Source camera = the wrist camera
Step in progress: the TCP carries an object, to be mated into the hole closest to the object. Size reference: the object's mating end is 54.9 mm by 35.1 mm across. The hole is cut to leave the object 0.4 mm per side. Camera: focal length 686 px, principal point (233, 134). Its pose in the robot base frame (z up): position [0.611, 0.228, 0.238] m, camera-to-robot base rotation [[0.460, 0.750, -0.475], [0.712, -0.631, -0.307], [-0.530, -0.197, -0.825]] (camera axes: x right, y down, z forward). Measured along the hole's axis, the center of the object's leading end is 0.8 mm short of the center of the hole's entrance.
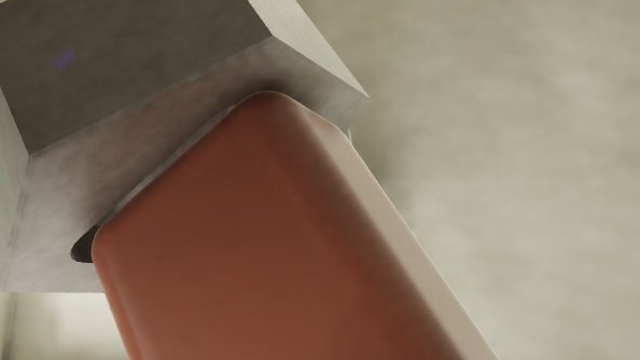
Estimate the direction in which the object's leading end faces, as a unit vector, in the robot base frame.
[-1.00, 0.00, -0.07]
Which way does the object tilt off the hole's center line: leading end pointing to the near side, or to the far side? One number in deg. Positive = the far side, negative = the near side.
4
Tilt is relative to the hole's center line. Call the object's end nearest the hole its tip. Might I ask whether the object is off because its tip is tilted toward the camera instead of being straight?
No
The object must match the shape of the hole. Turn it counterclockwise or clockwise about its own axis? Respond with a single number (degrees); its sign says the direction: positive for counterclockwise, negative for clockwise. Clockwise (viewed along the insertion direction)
1
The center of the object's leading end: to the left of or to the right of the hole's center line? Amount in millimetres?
Right, 5.0 mm
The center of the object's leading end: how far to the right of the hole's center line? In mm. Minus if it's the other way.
5.0
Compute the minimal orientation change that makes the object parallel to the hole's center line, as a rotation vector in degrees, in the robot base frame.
[0, 4, 0]
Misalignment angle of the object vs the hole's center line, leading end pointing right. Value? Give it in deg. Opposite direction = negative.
2
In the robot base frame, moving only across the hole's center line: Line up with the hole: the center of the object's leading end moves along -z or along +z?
-z
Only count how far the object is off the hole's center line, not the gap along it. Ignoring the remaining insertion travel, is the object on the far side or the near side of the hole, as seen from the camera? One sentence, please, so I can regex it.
It is on the near side.
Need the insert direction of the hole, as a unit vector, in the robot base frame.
[-1.00, 0.00, 0.00]
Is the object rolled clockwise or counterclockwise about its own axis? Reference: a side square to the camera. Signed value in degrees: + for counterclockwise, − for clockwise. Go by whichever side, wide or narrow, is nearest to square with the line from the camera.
25
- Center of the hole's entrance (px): (193, 193)
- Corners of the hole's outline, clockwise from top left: (54, 261), (239, 92), (320, 130), (158, 267)
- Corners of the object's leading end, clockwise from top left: (88, 229), (254, 80), (321, 121), (171, 246)
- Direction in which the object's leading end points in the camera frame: [-0.42, -0.73, 0.53]
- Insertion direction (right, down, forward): [-0.46, -0.75, 0.48]
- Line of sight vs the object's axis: 60°
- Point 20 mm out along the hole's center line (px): (234, 268)
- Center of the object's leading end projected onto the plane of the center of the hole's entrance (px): (206, 170)
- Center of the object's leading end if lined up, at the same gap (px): (194, 195)
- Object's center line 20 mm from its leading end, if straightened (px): (251, 250)
